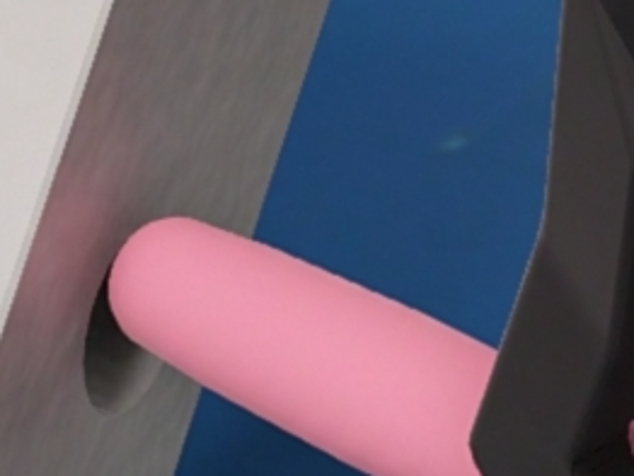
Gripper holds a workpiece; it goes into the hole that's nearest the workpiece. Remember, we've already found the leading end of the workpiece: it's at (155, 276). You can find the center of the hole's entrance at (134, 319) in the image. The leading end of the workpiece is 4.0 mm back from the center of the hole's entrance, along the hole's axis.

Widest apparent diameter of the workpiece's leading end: 135 px
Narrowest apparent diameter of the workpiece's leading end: 97 px
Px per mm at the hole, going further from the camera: 4.8
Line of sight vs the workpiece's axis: 44°
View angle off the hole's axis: 65°
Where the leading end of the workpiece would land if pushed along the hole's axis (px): (115, 264)
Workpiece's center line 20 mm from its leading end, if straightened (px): (361, 336)
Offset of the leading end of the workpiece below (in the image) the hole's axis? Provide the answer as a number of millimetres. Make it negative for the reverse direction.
-4
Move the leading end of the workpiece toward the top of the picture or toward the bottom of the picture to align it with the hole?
Down
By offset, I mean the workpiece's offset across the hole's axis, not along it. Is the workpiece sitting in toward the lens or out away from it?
in
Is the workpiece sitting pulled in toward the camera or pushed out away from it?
Pulled in toward the camera, 7 mm.
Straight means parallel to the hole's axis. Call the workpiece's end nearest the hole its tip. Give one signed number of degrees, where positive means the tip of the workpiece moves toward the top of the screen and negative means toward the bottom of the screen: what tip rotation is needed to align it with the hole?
-7
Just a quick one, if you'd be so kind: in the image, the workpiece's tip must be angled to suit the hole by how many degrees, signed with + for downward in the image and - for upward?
+7°
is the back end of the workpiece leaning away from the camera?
no
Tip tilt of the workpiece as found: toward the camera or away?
As found, the tip is tilted 21° away from the camera.
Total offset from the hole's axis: 8 mm
